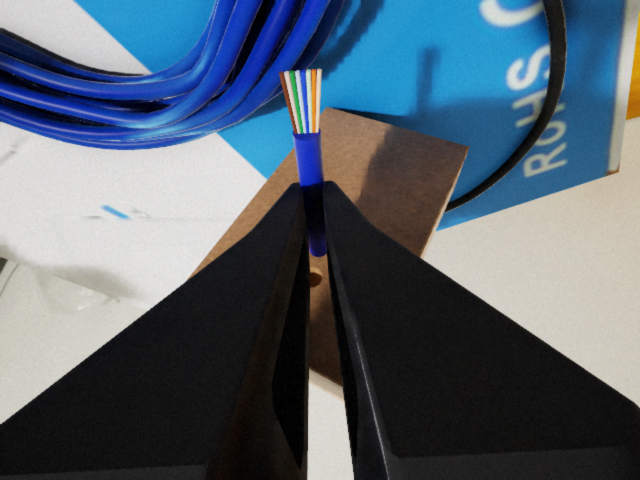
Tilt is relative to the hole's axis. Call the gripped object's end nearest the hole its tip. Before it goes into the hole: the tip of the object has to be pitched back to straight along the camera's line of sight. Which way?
Away from the lens
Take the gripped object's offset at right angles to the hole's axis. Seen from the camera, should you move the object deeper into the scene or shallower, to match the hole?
Shallower
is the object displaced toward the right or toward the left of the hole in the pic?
toward the right
